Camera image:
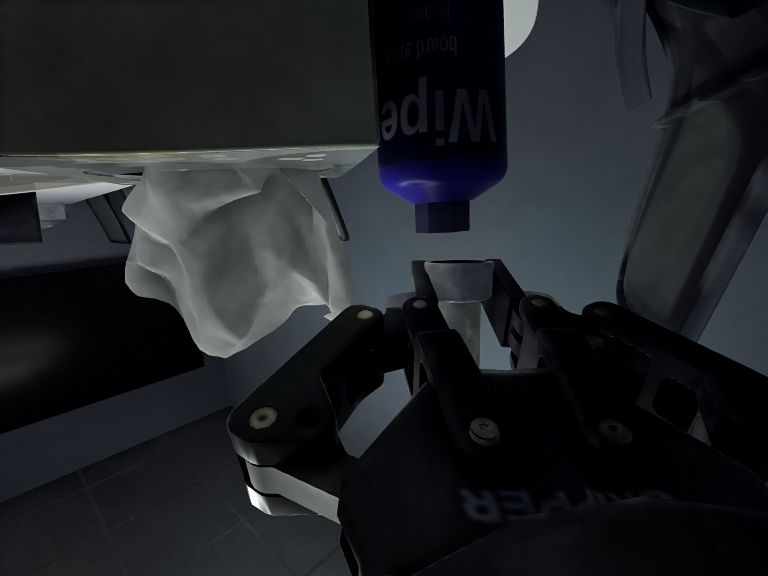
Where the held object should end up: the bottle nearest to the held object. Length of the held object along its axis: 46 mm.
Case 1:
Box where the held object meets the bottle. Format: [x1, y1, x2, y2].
[360, 190, 500, 330]
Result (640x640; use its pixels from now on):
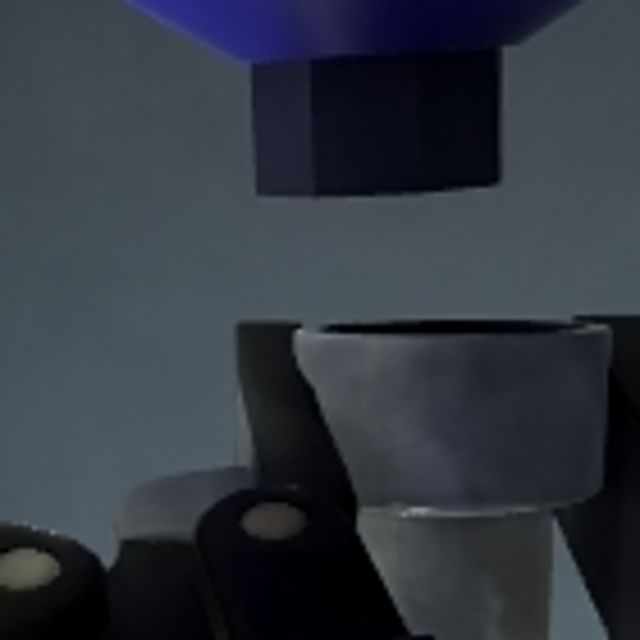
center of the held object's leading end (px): (450, 327)
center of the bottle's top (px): (381, 187)
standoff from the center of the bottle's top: 13.1 mm
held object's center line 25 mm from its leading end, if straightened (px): (454, 588)
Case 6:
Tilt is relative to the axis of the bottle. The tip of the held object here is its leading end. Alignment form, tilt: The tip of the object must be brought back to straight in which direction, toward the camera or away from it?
The tip must be brought back 5.4° toward the camera.
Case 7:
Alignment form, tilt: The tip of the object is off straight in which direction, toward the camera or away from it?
The tip is off straight by 5.4° away from the camera.
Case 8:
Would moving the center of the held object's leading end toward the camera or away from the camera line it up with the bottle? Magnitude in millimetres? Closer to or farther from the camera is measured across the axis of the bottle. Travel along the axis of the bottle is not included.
Can't tell exactly from this view: somewhere between 10.0 mm toward and 14.0 mm away. A closer look or another angle would help.
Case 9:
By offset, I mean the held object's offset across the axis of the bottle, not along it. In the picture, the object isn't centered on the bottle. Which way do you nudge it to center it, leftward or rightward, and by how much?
Leftward, 5.9 mm
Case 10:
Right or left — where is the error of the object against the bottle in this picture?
Right
